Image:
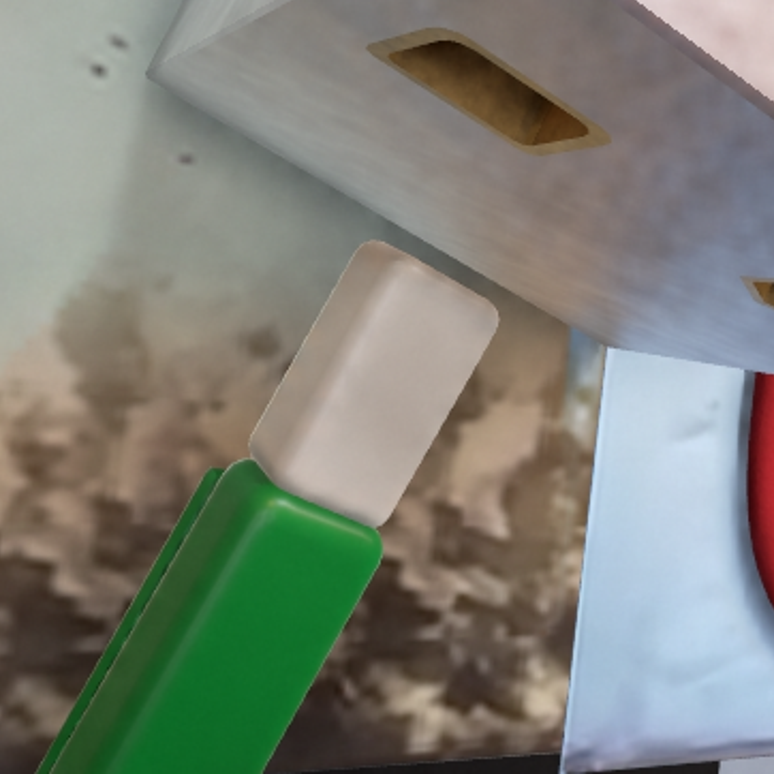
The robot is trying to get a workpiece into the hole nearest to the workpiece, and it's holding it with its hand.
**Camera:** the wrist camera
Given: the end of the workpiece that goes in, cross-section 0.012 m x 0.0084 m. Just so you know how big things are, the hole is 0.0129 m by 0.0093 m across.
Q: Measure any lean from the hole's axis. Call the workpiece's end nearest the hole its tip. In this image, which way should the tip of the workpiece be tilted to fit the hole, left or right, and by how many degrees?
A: Left, 4.6 degrees

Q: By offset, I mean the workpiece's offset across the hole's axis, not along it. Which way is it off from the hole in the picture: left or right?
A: Right

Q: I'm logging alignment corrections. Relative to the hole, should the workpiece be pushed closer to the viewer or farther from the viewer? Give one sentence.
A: It should be pushed closer to the viewer.

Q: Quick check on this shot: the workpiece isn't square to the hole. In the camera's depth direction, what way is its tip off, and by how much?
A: Toward the camera, 9.7°

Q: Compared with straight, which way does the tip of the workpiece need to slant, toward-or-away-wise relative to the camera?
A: Away from the camera

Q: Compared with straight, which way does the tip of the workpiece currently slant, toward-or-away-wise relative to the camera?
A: Toward the camera
